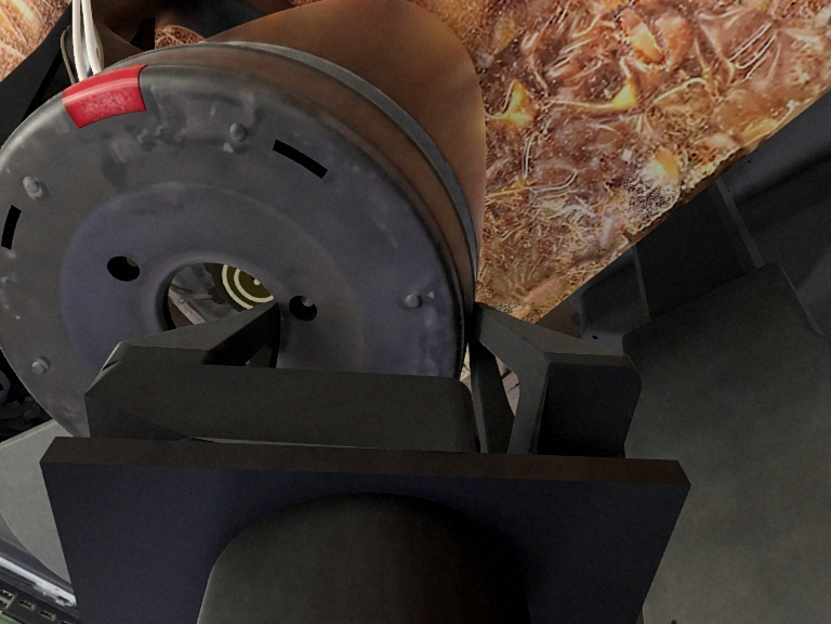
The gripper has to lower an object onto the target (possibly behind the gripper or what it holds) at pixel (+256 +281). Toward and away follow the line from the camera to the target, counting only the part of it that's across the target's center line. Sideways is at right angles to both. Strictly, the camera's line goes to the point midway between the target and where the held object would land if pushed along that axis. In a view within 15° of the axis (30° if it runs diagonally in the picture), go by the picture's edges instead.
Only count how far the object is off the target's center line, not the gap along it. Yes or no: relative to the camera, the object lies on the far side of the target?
No
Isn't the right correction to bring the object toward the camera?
No
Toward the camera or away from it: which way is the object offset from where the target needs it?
Toward
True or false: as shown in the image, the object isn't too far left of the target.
False
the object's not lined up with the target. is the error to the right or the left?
to the left
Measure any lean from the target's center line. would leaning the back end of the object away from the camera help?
yes
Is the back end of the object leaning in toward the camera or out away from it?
toward
